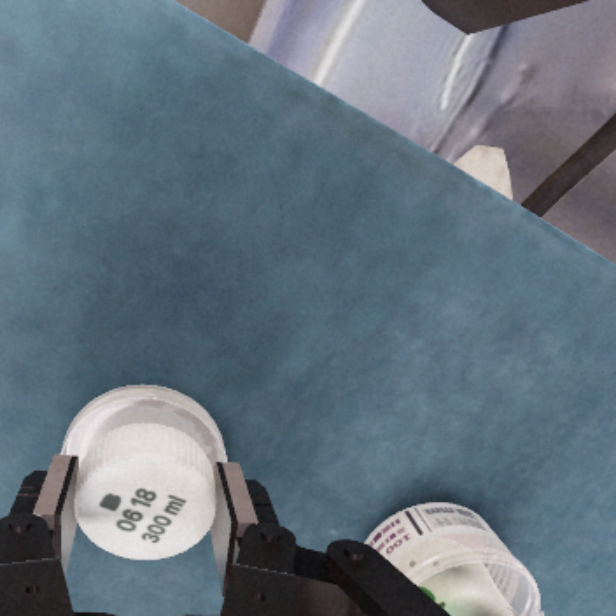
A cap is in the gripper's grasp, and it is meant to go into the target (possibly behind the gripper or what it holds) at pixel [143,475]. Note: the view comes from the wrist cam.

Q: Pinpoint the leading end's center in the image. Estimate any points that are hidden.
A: (146,474)
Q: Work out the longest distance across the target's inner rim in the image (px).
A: 164 px
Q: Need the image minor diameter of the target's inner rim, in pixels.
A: 142 px
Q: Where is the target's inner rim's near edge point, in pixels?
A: (144,398)
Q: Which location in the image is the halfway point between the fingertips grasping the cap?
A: (145,495)
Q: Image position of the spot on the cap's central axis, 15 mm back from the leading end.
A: (145,508)
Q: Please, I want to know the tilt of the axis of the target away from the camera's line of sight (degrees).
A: 30°
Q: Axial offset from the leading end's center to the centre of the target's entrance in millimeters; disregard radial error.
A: 27 mm
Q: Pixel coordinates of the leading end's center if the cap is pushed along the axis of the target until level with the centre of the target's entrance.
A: (146,436)
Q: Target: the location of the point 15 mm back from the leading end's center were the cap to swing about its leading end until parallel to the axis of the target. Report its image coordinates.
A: (146,501)
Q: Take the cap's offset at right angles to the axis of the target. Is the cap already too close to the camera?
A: Yes
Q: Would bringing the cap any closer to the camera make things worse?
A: Yes
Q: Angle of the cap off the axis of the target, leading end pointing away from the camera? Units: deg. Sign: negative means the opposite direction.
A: -9
